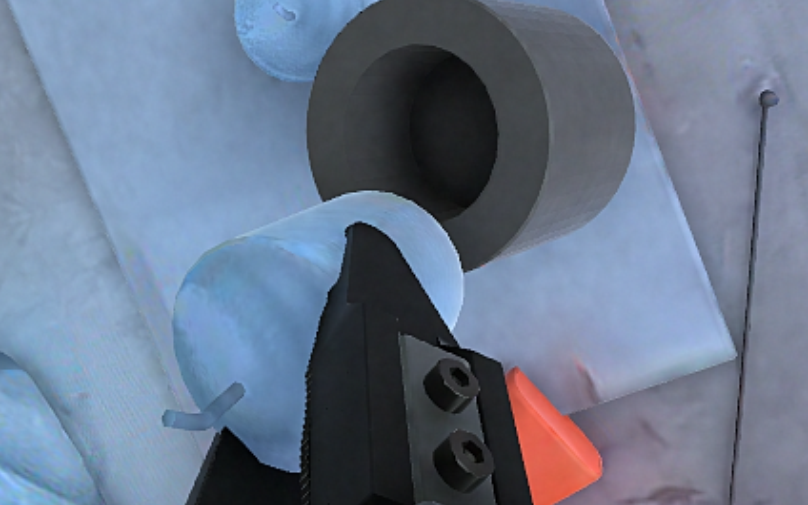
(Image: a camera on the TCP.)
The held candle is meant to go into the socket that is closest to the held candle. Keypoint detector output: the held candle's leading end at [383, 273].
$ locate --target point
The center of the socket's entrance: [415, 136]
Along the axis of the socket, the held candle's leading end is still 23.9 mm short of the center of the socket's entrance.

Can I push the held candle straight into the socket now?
No. Tilt the held candle's back end 9.5 degrees up in the image and 7.1 degrees away from the camera, pivoting on its leading end. Shift the held candle 25.7 mm up in the image and 1.7 mm away from the camera. Then push it straight in.
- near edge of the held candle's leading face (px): [463, 259]
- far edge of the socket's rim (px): [345, 154]
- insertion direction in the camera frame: [0.62, -0.11, 0.78]
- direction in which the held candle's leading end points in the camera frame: [0.48, -0.25, 0.84]
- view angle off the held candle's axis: 31.9 degrees
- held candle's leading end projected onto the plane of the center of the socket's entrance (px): [446, 253]
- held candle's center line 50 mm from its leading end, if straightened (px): [188, 335]
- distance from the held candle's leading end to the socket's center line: 25.8 mm
